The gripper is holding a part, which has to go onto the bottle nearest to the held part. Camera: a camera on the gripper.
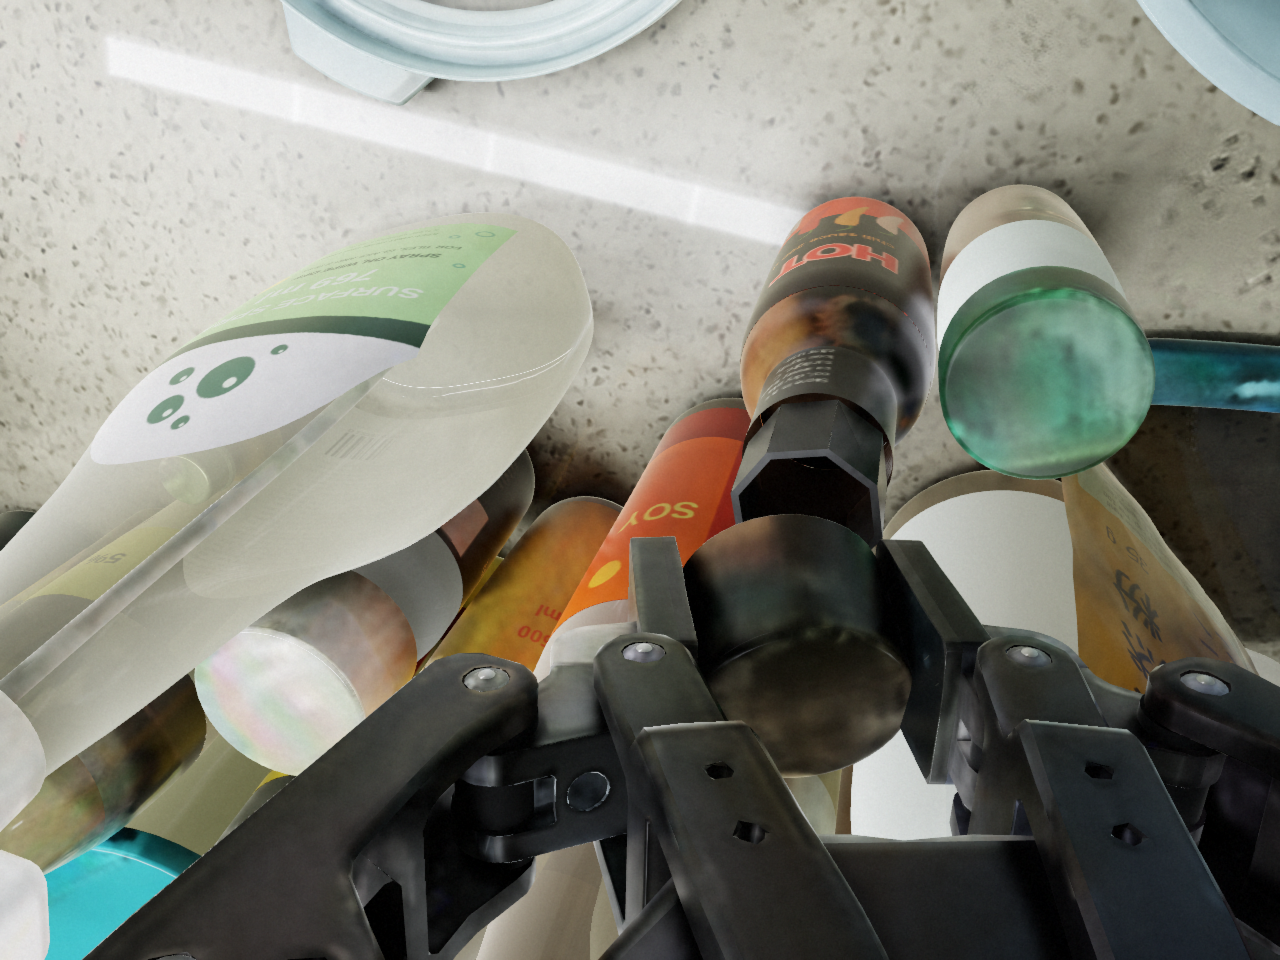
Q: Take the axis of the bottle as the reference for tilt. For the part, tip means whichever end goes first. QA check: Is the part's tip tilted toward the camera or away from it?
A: The tip is tilted 9° toward the camera.
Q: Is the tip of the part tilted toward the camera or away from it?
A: toward
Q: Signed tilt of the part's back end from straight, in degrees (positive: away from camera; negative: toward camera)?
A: +9°
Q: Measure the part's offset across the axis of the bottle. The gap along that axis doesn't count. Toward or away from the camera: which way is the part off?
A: Away from the camera
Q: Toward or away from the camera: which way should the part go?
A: Toward the camera
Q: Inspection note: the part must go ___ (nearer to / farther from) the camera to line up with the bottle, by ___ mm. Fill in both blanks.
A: Nearer to, 2 mm
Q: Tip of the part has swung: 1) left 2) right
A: 1
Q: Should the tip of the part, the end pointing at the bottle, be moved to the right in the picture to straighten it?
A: Yes
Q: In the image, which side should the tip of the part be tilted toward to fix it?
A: Right
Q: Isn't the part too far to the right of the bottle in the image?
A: No
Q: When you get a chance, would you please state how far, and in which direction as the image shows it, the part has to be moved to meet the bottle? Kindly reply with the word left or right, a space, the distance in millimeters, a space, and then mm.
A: right 2 mm
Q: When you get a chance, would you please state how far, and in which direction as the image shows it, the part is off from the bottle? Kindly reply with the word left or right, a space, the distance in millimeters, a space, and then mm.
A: left 2 mm
